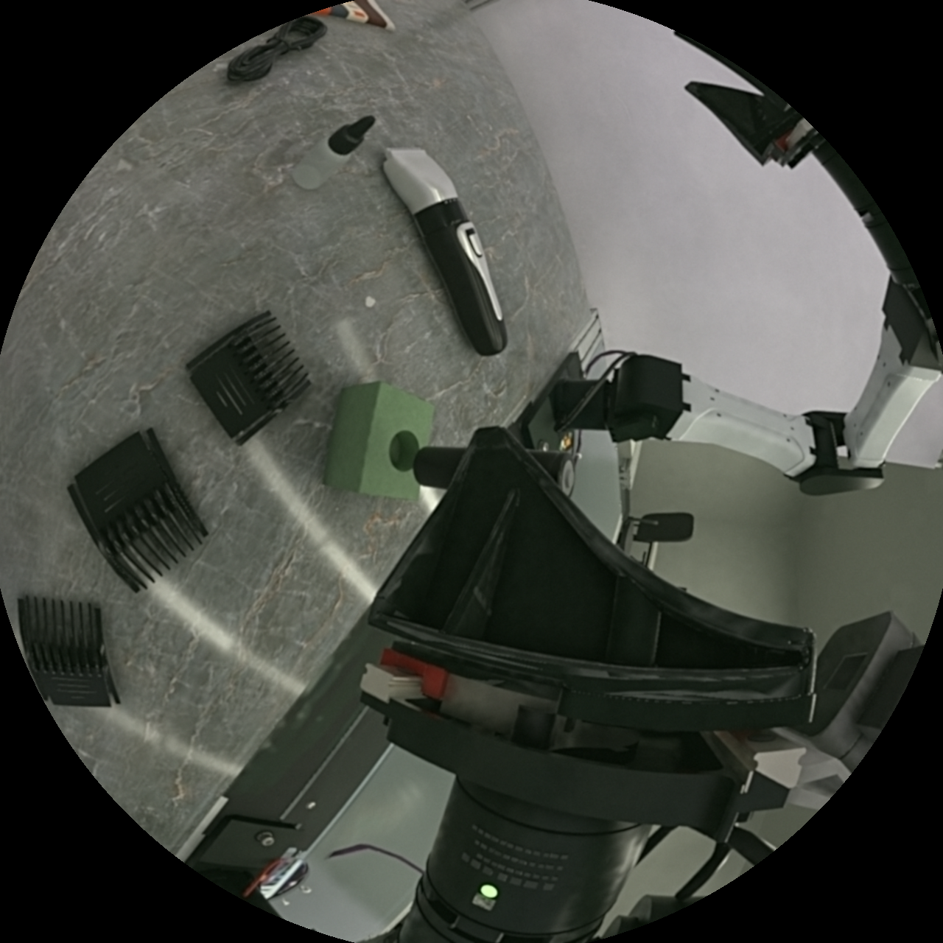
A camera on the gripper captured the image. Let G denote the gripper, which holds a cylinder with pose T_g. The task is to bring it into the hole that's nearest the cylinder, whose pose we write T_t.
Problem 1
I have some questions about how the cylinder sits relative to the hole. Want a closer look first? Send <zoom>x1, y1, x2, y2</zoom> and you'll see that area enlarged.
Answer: <zoom>320, 350, 480, 510</zoom>
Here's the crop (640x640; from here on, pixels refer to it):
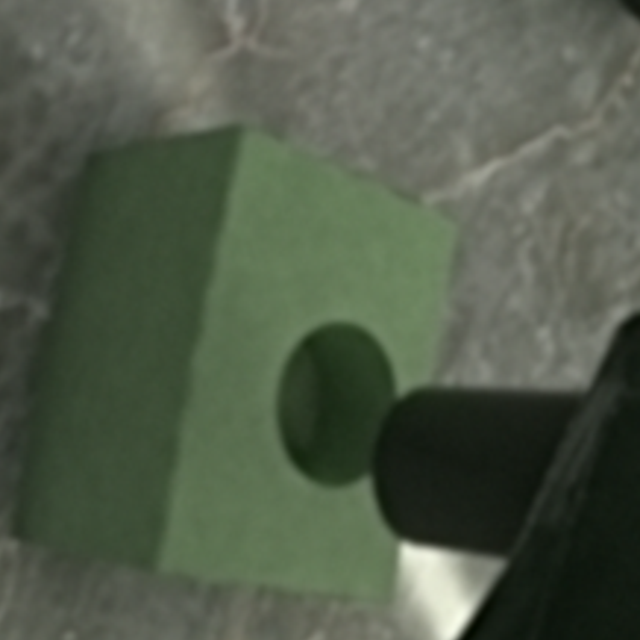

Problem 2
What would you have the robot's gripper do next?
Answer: Shift the cylinder 6.4 mm up in the image and 6.0 mm away from the camera. Then guide it straight in.

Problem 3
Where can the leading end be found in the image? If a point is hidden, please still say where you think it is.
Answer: [423, 466]

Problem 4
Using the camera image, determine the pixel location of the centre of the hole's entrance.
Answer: [339, 404]

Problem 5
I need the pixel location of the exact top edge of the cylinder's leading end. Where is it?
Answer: [429, 383]

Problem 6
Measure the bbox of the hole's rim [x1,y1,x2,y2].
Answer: [275, 320, 397, 488]

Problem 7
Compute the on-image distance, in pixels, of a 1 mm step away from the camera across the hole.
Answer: 5.9

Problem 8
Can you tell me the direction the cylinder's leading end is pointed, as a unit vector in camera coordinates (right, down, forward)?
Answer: [-0.82, -0.07, 0.56]

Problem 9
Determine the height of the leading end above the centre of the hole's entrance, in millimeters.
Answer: 20.9

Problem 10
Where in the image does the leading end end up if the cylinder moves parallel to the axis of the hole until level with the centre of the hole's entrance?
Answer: [299, 453]

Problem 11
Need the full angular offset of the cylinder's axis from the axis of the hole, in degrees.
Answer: 1
